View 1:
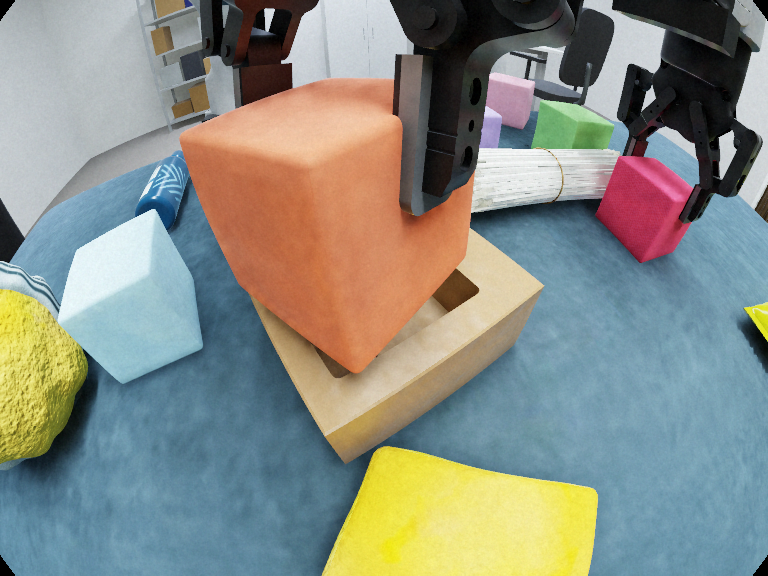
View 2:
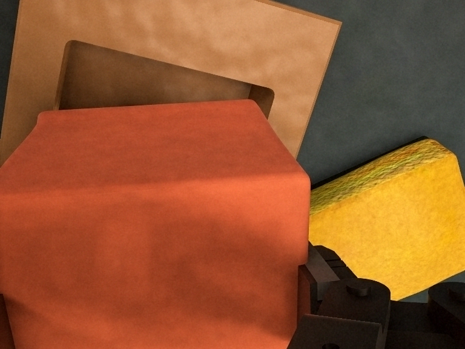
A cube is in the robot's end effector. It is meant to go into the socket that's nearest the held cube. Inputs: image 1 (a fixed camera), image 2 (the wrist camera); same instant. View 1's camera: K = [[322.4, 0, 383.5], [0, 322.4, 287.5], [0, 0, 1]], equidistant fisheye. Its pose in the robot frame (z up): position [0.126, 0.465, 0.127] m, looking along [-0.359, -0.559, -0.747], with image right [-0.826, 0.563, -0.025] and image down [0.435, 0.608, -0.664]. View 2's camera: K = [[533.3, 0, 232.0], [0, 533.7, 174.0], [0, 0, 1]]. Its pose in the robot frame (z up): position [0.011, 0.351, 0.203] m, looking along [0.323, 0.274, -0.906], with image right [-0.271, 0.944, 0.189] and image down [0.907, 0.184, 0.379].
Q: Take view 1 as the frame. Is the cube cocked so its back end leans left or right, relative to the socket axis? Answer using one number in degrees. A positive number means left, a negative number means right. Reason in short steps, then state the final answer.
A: Leading end at (350, 271)
50 mm back along its center line: (331, 157)
If it were straight, that would be at (335, 160)
The difference has a component of 4.4 px left
At about 3.17 px/mm, that's 4.4 / 3.17 = 1.4 mm
Its back end leans asin(1.4 / 50) = 2° that way, so its leading end points right
Final answer: 2
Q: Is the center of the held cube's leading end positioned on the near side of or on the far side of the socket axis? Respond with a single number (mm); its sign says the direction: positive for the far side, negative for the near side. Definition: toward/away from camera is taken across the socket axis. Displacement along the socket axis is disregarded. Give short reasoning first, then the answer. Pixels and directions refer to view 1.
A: View 1: leading end at (350, 271), socket at (366, 276)
View 2: leading end at (157, 200), socket at (152, 164)
Let g be the gap along the axis, d the offset away from view 1's camera, and s the offset to the right in view 1
s ≈ -6.6 mm
In view 1 it looks 2.6 mm out along the axis: 0.69 g + 0.72 d + 0.02 s = 2.6
In view 2 it looks 12.9 mm out along the axis: 0.37 g - 0.68 d - 0.64 s = 12.9
Solving: g = 11.0 mm, d = -6.8 mm
Final answer: -6.8
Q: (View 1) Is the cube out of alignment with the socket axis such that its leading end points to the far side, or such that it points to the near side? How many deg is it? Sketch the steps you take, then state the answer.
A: Leading end at (350, 271)
50 mm back along its center line: (331, 157)
If it were straight, that would be at (335, 160)
The difference has a component of 3.2 px to the far side
At about 1.3 px/mm, that's 3.2 / 1.3 = 2.5 mm
Its back end leans asin(2.5 / 50) = 3° that way, so its leading end points to the near side
Final answer: Near side, 3 degrees
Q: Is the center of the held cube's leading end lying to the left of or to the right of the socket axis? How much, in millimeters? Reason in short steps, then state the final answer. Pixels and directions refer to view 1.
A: Leading end at (350, 271), socket at (366, 276)
Gap along the axis ≈ 11.1 mm
Pushed straight in, it lands at (353, 289)
Its miss has a component of 14.8 px left
Scale that way ≈ 2.25 px/mm
Offset = 14.8 / 2.25 = 6.6 mm
Final answer: Left, 6.6 mm
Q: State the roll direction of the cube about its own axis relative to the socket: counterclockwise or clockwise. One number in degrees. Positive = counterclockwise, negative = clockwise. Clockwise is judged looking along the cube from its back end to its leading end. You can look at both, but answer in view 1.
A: 17
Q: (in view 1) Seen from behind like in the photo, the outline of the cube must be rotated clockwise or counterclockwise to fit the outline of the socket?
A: clockwise
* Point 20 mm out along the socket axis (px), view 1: (363, 242)
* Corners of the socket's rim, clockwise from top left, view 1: (265, 264), (387, 210), (482, 291), (335, 381)
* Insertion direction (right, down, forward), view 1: [0.03, 0.66, 0.75]
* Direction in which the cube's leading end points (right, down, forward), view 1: [0.06, 0.70, 0.72]
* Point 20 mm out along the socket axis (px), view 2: (155, 186)
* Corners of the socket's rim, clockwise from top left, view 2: (64, 37), (277, 90), (222, 265), (30, 237)
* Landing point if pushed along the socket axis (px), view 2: (155, 188)
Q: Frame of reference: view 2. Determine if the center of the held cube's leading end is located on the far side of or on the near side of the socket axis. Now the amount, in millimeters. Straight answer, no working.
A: Far side, 9.5 mm
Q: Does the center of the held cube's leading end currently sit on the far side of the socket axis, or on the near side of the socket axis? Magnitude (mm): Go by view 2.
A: Far side, 9.5 mm
